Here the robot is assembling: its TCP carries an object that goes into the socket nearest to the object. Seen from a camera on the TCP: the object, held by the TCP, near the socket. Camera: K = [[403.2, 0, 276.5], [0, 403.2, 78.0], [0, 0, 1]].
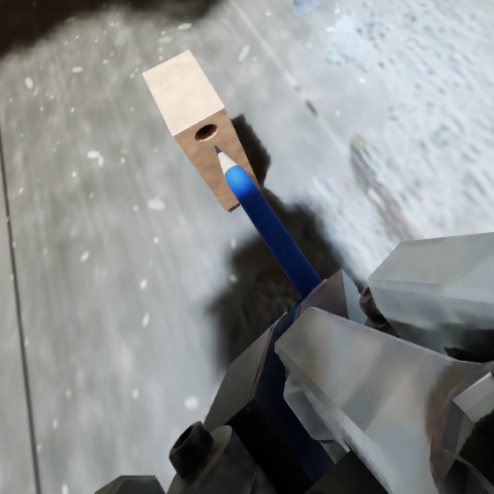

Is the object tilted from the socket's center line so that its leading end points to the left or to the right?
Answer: left
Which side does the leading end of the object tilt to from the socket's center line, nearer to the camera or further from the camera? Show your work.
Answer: If it were straight, the object would be seen about 58° from end-on
It's seen about 60° from end-on
Its back end leans 60 - 58 = 2° further from the camera, so its leading end points nearer to the camera
=> nearer
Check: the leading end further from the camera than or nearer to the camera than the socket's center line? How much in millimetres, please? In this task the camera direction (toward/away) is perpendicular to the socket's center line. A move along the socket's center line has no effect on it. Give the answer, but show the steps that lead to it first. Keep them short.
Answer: Leading end at (215, 146), socket at (206, 133)
Gap along the axis ≈ 0.1 mm
Pushed straight in, it lands at (214, 145)
Its miss has a component of 15.1 px further from the camera
Scale that way ≈ 1.56 px/mm
Offset = 15.1 / 1.56 = 9.7 mm
=> further, 9.7 mm
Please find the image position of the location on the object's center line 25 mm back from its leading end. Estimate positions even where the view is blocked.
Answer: (252, 201)
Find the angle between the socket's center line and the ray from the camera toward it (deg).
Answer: 56 degrees
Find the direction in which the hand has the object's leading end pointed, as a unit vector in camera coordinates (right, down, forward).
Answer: [-0.57, -0.63, 0.53]
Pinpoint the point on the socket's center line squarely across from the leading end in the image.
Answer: (206, 133)
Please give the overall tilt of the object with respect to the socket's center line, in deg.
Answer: 5 degrees
